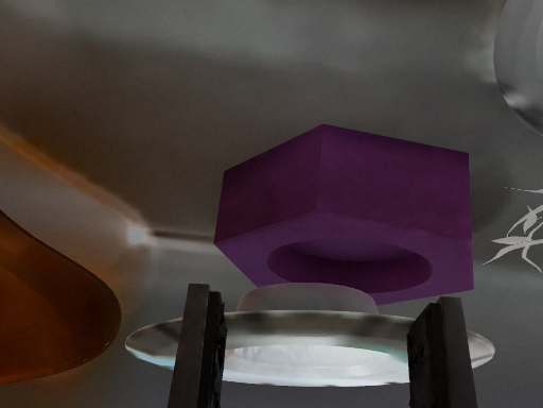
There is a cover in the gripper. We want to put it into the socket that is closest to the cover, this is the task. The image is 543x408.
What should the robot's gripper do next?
Swing the cover's tail end 4° left, pivoting on its leading end. Move the cover 12 mm right. Then guide it straight in.
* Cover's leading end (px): (306, 300)
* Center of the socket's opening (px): (348, 268)
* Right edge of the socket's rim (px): (432, 275)
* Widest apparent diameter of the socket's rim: 167 px
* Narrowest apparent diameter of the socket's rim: 54 px
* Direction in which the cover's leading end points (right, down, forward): [0.03, -0.91, 0.41]
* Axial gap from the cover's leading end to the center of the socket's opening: 11 mm
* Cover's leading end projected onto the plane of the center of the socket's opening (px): (309, 267)
